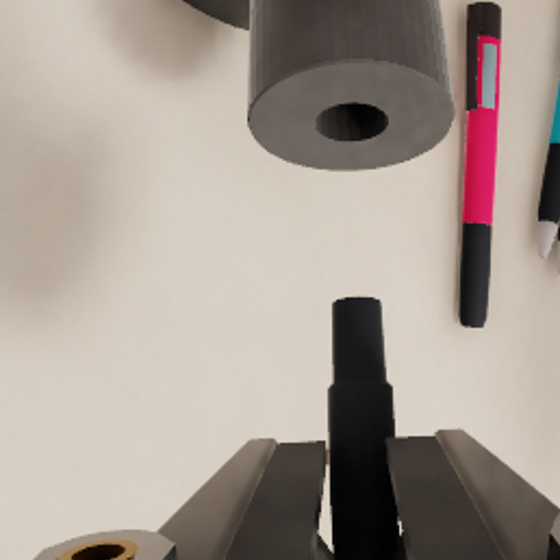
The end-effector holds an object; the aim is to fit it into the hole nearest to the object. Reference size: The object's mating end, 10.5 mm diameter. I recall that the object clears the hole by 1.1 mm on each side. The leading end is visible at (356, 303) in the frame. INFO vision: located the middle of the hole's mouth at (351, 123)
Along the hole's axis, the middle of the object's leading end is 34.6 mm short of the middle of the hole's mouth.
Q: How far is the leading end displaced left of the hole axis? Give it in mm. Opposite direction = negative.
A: 0.6
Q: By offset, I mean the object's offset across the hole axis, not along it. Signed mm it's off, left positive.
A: 0.6 mm
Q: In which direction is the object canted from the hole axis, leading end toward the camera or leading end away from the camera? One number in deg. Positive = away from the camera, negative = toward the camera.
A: -2
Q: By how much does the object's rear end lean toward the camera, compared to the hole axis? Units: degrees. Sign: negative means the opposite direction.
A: -2
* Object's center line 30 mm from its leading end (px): (363, 489)
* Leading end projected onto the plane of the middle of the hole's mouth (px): (348, 125)
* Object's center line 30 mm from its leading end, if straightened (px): (364, 489)
